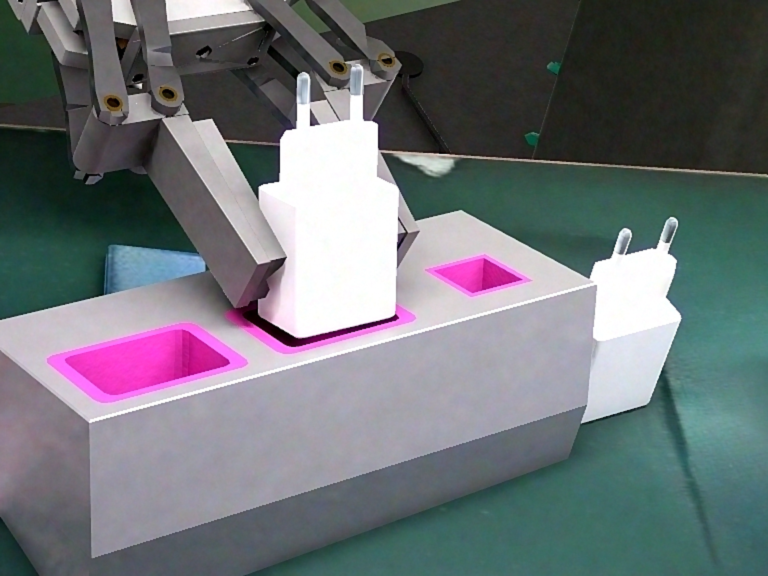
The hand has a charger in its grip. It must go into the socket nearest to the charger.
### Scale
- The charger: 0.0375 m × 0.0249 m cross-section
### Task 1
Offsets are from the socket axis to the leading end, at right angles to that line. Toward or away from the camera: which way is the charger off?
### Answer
Toward the camera

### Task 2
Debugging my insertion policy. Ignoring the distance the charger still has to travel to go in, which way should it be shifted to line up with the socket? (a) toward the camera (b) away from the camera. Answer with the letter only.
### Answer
b

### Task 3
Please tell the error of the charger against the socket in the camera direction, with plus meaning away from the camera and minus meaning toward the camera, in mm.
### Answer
-2.1 mm

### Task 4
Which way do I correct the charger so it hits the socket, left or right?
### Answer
left

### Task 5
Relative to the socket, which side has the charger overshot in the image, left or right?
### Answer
Right

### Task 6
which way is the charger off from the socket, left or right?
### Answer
right

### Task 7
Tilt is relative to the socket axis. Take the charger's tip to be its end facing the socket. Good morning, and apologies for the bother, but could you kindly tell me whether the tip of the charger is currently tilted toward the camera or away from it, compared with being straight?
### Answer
Toward

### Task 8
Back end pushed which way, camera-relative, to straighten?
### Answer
Toward the camera.

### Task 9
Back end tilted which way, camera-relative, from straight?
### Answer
Away from the camera.
